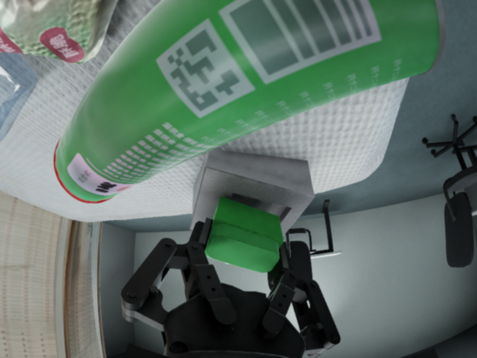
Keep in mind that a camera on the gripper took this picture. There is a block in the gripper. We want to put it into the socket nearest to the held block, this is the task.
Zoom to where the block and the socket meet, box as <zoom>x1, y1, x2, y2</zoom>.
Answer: <zoom>160, 150, 350, 340</zoom>
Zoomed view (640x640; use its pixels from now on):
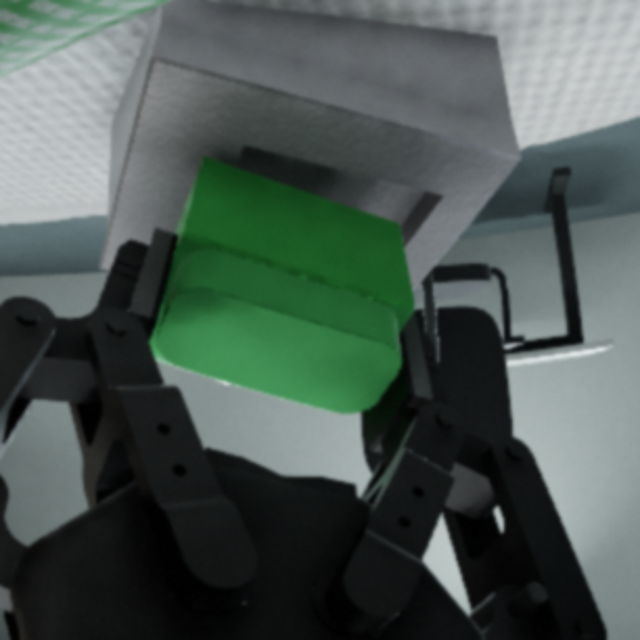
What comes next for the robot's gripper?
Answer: Tilt the block's rear end 18° away from the camera, pivoting on its leading end. Roll it 2° counterclockwise, as seen from its rear end. Move the block 13 mm right. Then guide it straight in.
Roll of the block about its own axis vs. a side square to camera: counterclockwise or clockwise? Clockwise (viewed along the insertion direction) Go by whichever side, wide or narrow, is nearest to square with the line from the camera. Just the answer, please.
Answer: clockwise
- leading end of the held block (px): (268, 267)
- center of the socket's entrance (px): (312, 231)
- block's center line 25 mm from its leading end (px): (264, 320)
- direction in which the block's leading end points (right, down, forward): [0.05, -0.40, 0.92]
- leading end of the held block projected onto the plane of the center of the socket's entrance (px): (271, 230)
